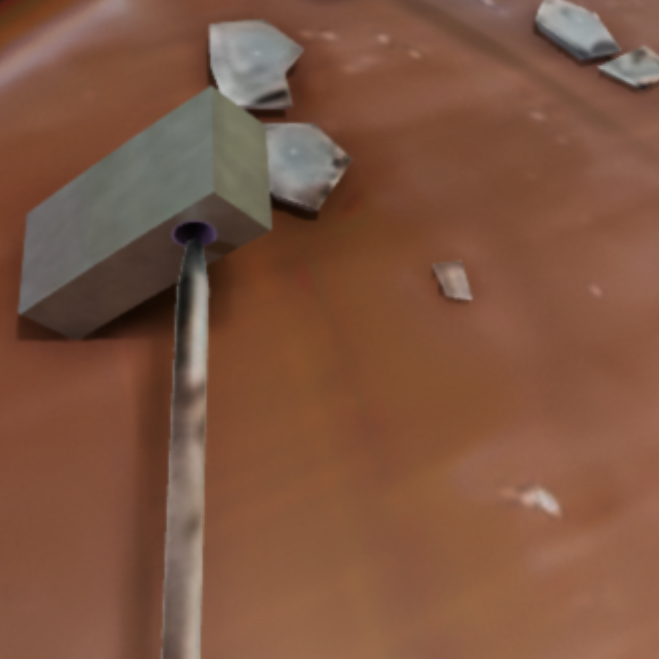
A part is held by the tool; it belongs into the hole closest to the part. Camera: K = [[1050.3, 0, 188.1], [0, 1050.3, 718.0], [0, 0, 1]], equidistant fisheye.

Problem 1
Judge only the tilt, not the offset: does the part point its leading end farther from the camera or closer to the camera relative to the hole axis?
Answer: farther
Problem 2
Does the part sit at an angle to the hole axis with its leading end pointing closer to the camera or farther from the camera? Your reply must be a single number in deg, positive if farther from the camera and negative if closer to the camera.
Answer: 4
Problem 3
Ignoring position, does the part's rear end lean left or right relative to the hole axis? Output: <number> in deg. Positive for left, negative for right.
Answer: 1
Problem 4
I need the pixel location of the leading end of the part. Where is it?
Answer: [194, 244]
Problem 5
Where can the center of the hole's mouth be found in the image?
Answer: [194, 234]
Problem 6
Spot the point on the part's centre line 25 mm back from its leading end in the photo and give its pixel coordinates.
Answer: [194, 342]
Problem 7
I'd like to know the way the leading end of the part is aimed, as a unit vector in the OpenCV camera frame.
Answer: [0.00, -0.96, 0.28]
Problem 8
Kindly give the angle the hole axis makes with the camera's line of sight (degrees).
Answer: 51
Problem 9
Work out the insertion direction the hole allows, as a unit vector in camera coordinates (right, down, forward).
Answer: [-0.01, -0.98, 0.21]
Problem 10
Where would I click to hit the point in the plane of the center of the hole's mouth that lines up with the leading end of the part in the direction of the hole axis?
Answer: [194, 240]
